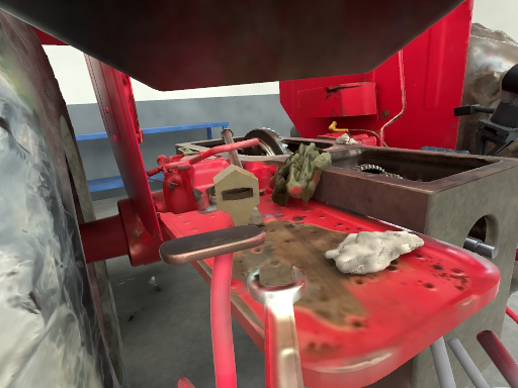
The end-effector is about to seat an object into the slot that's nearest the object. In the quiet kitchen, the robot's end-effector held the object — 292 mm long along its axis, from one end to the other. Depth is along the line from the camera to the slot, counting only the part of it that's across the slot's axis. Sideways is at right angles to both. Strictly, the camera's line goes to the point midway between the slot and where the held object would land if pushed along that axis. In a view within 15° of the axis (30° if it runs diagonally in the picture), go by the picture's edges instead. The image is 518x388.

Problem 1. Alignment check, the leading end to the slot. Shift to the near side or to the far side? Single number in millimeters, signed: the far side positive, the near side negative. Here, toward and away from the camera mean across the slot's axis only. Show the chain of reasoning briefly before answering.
Leading end at [275, 269], slot at [237, 194]
Gap along the axis ≈ 203.0 mm
Pushed straight in, it lands at [239, 190]
Its miss has a component of 2.4 px to the near side
Scale that way ≈ 0.75 px/mm
Offset = 2.4 / 0.75 = 3.2 mm
Answer: 3.2
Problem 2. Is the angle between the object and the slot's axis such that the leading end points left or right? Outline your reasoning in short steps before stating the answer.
Leading end at [275, 269]
50 mm back along its center line: [279, 326]
If it were straight, that would be at [300, 321]
The difference has a component of 20.6 px left
At about 2.11 px/mm, that's 20.6 / 2.11 = 9.8 mm
Its back end leans asin(9.8 / 50) = 11° that way, so its leading end points right
Answer: right
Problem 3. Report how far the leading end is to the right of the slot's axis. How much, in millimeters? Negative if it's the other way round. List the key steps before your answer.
Leading end at [275, 269], slot at [237, 194]
Gap along the axis ≈ 203.0 mm
Pushed straight in, it lands at [239, 190]
Its miss has a component of 2.8 px right
Scale that way ≈ 0.78 px/mm
Offset = 2.8 / 0.78 = 3.6 mm
Answer: 3.6
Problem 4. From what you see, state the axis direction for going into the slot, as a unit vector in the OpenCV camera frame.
[-0.18, -0.26, 0.95]
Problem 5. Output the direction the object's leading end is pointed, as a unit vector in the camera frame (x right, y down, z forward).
[0.02, -0.30, 0.95]
